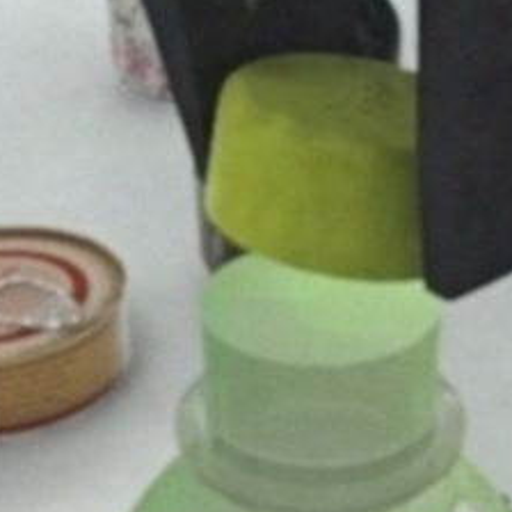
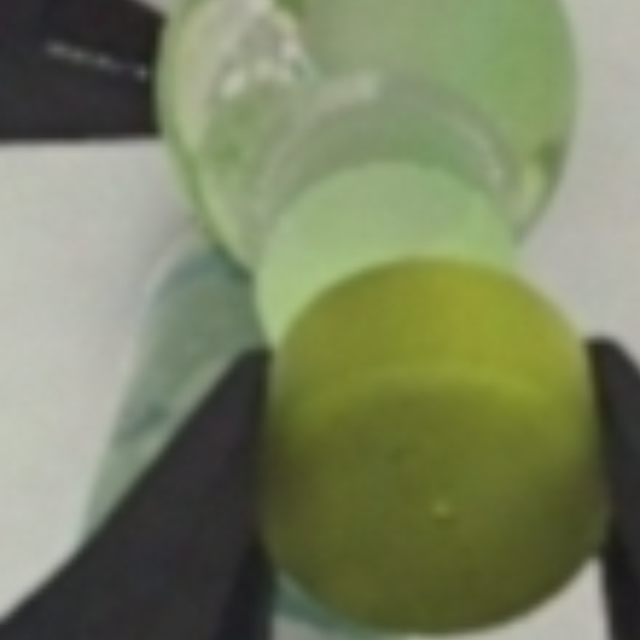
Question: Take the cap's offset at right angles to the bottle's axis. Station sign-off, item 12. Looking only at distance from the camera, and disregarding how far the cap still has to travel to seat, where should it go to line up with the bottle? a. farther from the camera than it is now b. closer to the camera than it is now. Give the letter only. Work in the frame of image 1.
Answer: b
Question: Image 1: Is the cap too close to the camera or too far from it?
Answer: Too far
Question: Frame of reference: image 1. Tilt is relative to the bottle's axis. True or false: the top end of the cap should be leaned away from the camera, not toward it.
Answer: False
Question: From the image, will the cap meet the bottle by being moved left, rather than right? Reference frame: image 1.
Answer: Yes
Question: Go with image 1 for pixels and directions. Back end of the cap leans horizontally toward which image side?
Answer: Right
